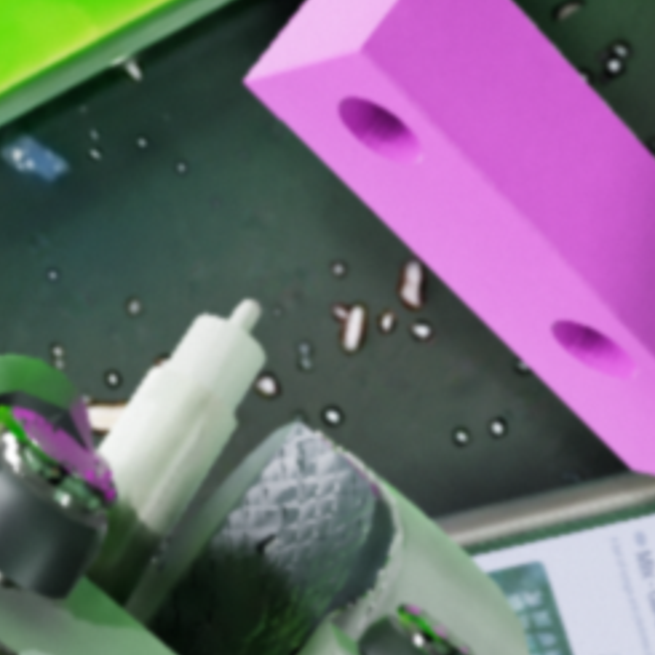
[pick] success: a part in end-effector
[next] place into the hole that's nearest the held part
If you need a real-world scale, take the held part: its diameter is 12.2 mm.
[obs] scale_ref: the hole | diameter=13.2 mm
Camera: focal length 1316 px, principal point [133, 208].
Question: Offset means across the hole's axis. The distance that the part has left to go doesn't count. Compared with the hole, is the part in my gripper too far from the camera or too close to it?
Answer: It's too close to the camera.
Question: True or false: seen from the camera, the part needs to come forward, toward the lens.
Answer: False
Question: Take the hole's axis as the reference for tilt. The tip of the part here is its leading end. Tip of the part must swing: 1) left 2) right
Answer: 2
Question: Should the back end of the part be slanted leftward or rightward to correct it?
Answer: It should be slanted leftward.
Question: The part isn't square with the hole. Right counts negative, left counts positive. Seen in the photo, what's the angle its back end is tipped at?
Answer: -4°
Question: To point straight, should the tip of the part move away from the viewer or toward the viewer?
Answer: toward
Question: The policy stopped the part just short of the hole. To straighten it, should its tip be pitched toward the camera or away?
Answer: Its tip should be pitched toward the camera.
